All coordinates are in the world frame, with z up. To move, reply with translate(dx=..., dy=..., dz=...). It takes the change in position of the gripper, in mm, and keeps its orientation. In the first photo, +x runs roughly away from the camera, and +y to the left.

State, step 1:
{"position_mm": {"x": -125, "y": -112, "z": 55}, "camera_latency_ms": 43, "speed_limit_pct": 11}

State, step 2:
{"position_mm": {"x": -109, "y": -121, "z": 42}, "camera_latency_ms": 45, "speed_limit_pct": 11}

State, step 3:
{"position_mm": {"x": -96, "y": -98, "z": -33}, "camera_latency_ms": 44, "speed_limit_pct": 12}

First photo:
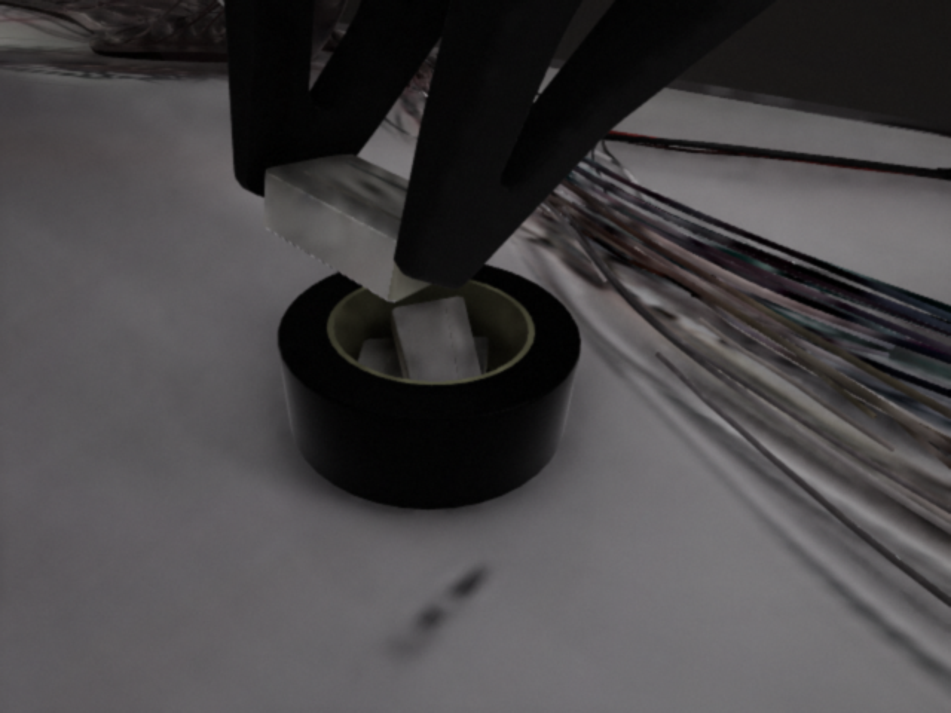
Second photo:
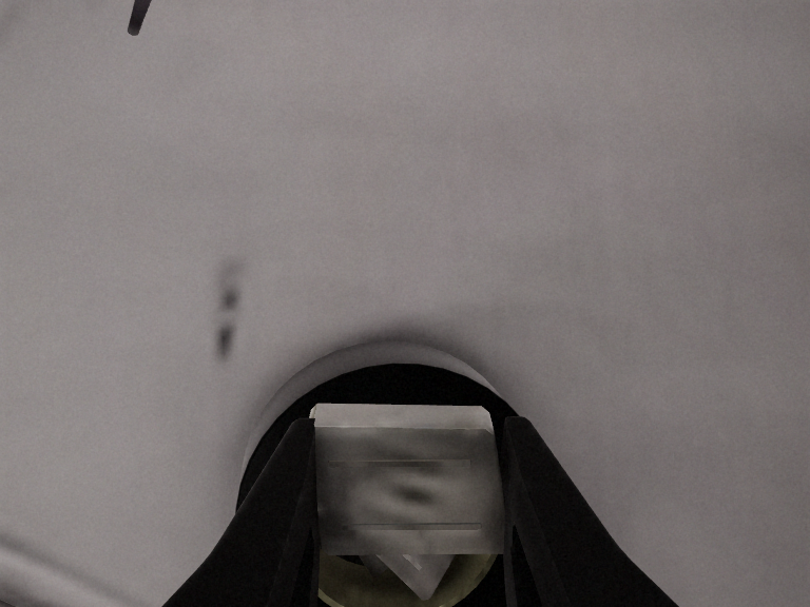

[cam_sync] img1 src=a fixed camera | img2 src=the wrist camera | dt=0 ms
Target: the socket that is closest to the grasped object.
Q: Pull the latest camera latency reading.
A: 44 ms

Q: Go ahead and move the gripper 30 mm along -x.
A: translate(dx=-30, dy=0, dz=0)
